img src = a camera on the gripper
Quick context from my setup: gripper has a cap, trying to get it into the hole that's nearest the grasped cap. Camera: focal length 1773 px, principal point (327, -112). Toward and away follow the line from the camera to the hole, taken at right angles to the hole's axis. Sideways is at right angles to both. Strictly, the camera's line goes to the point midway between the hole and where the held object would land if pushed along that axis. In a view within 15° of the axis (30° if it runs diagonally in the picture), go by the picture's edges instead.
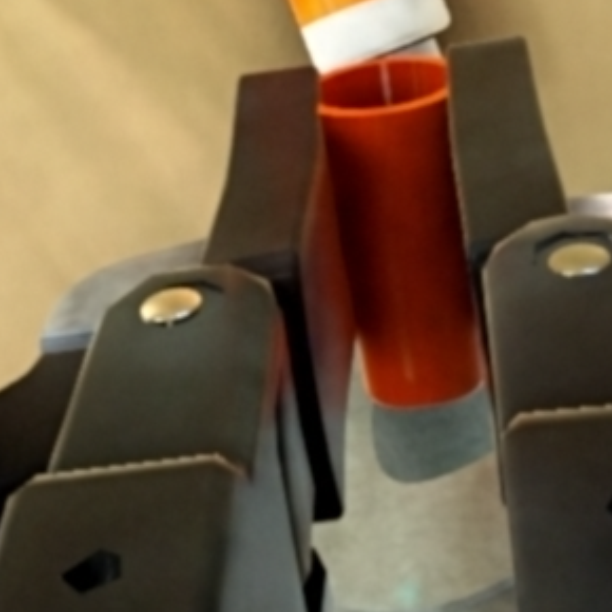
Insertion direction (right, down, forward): [0.48, 0.76, 0.44]
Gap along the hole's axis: 5.3 mm
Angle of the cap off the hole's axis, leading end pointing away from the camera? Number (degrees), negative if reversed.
-10.6
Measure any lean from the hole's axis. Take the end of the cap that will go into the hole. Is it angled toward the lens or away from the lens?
Toward the lens
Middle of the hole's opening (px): (447, 404)
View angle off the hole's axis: 48.1°
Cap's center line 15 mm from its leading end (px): (402, 220)
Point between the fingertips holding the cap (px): (397, 160)
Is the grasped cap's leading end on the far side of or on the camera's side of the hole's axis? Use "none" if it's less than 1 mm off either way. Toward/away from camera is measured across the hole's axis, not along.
Camera's side
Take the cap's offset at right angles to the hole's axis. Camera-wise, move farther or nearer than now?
Farther
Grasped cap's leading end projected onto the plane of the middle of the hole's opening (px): (452, 417)
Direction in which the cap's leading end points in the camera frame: [0.15, 0.97, 0.20]
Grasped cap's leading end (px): (425, 379)
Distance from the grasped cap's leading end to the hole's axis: 1.7 mm
